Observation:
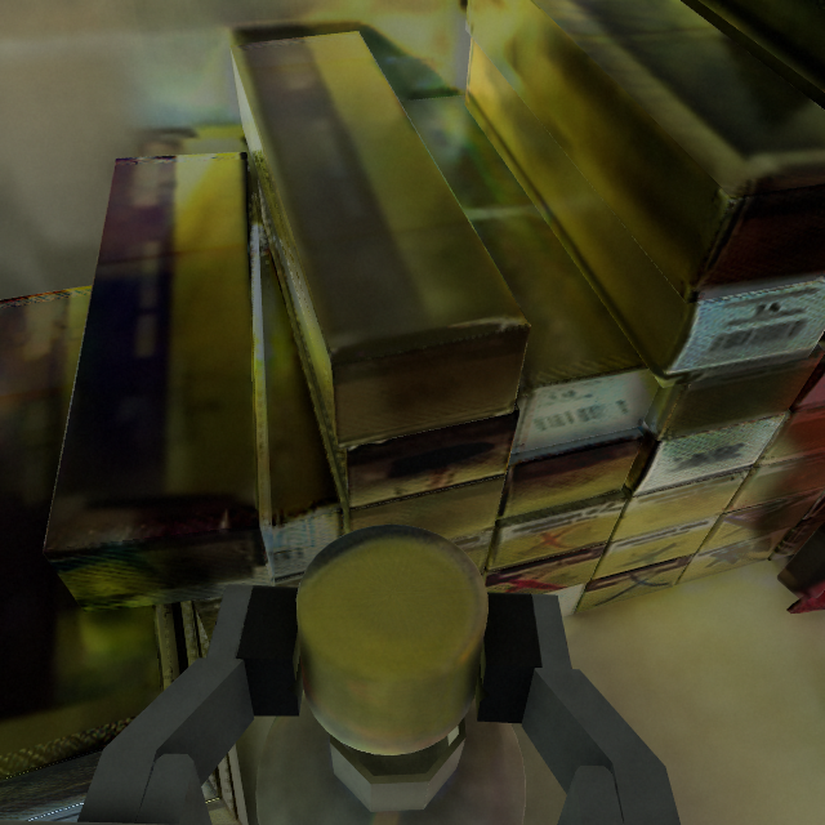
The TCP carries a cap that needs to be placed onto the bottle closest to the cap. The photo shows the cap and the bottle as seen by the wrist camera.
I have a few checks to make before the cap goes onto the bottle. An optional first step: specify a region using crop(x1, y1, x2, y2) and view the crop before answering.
crop(220, 485, 560, 825)
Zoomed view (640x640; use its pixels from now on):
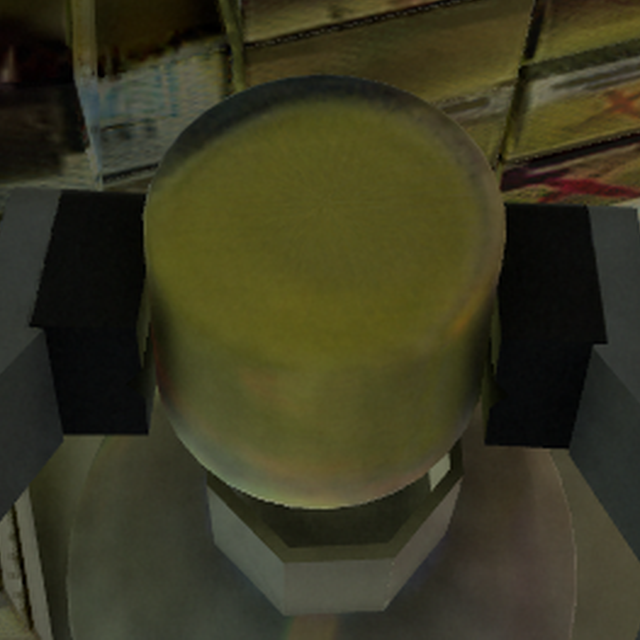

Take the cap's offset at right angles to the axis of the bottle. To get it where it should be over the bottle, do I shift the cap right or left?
right

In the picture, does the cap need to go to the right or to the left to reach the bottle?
It needs to go to the right.

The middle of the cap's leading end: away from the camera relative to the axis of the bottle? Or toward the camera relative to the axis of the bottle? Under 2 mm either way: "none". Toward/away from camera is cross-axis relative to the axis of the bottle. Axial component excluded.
away

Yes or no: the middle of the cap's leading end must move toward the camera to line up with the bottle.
yes

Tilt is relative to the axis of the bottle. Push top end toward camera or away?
toward

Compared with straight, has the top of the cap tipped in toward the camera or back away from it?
It has tipped 10.5 degrees back away from the camera.
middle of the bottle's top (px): (333, 426)
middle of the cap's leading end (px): (320, 353)
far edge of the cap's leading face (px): (329, 218)
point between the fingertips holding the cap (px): (324, 223)
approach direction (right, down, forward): [-0.04, 0.66, 0.75]
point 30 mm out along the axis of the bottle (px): (342, 308)
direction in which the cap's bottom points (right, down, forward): [-0.04, 0.78, 0.62]
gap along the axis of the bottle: 7.2 mm
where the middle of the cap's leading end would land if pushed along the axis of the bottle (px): (318, 379)
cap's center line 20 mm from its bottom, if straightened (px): (324, 269)
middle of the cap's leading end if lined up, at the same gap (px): (335, 401)
